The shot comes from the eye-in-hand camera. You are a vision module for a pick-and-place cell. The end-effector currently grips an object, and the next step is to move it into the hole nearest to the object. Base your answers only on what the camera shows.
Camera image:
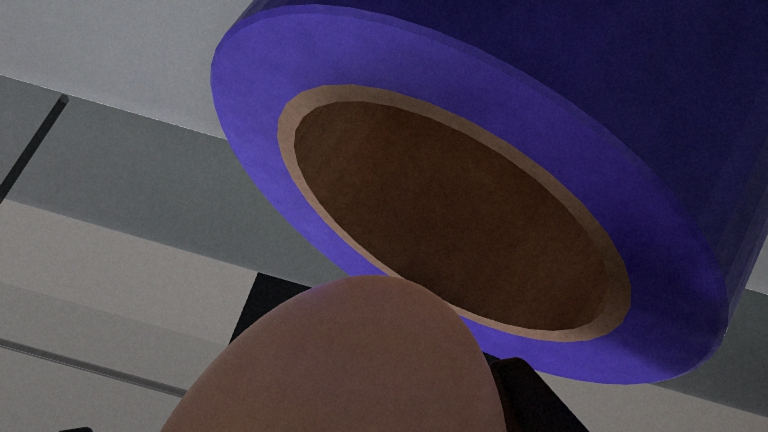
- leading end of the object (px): [410, 286]
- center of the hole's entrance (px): [442, 226]
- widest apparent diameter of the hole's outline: 357 px
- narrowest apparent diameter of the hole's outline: 156 px
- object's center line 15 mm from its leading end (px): [368, 396]
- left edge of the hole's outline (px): [294, 135]
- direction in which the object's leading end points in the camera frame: [0.35, -0.86, 0.37]
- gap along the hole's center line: 9.4 mm
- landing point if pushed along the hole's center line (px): [445, 230]

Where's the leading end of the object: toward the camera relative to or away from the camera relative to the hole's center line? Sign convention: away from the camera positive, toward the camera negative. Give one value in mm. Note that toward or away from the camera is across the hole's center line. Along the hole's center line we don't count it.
0.6

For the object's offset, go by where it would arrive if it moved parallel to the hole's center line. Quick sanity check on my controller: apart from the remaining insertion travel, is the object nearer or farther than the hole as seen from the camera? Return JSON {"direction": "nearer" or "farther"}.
{"direction": "farther"}

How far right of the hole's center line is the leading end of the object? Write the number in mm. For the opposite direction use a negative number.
0.6

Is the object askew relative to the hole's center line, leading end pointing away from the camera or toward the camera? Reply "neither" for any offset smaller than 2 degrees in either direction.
toward

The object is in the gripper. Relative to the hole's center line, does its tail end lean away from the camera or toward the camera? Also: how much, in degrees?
away, 3 degrees

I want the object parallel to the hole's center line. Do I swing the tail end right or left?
left
